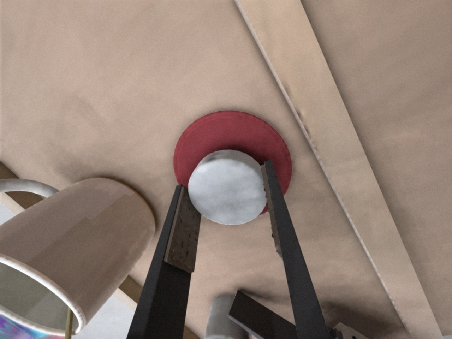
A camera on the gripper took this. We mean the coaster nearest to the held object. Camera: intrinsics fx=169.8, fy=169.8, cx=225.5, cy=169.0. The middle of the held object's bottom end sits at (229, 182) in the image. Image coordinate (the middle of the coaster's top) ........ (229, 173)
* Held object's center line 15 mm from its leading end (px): (226, 195)
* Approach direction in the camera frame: [0.16, -0.42, 0.89]
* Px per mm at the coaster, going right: 1.3
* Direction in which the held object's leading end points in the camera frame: [0.15, -0.46, 0.87]
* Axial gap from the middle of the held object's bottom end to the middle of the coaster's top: 11.3 mm
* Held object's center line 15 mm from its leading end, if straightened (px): (226, 194)
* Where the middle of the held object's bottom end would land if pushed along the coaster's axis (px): (231, 175)
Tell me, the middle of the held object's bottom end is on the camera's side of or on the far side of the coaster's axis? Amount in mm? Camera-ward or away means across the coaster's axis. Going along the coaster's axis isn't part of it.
Far side, 1.3 mm
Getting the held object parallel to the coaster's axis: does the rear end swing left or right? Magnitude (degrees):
Left, 1°
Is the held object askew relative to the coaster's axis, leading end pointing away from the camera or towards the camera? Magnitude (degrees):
Towards, 3°
